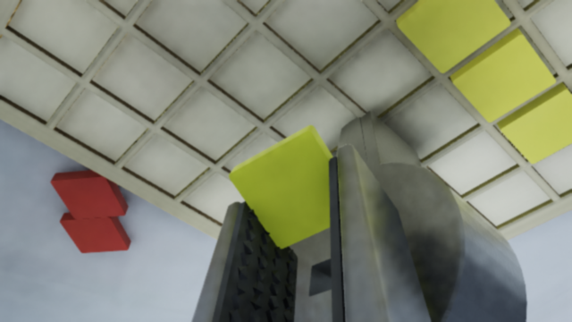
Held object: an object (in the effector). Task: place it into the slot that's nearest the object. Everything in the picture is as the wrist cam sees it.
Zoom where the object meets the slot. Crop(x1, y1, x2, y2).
crop(190, 22, 490, 322)
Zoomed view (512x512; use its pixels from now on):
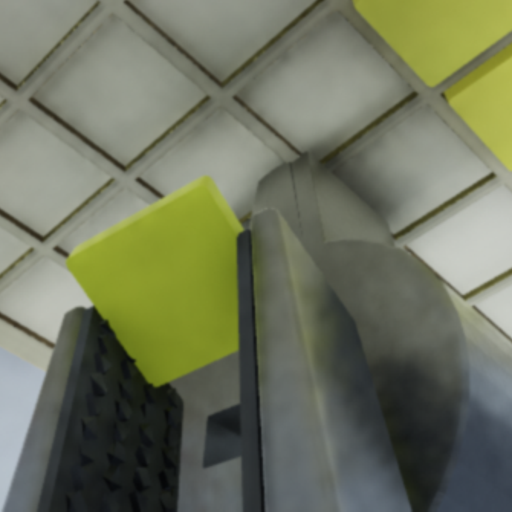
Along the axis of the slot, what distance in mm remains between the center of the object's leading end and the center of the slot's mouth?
17 mm
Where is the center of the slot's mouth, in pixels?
[270, 418]
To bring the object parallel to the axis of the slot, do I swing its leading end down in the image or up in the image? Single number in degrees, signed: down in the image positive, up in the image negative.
-21
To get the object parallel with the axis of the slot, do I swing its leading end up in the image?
Yes
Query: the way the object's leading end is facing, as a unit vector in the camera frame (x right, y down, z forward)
[0.53, 0.81, 0.24]
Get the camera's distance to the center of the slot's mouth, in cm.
13.4 cm
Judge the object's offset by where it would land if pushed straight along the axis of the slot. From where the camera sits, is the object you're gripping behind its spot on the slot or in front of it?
In front
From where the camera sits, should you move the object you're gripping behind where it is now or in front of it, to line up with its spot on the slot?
Behind
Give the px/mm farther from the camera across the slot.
4.0
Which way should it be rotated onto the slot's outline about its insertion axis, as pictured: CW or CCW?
CW
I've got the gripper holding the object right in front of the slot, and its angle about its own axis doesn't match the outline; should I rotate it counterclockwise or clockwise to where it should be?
Rotate it 14° clockwise.
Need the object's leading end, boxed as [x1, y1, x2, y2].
[152, 309, 294, 390]
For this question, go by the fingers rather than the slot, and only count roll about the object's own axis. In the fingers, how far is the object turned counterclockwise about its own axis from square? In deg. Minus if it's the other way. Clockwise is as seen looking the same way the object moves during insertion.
1
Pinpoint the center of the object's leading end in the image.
[222, 350]
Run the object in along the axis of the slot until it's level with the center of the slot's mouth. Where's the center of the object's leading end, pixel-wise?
[294, 398]
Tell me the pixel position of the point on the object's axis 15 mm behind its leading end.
[170, 272]
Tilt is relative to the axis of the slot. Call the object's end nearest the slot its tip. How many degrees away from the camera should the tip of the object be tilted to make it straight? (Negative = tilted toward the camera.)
10°
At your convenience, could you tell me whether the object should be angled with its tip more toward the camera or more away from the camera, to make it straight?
Away
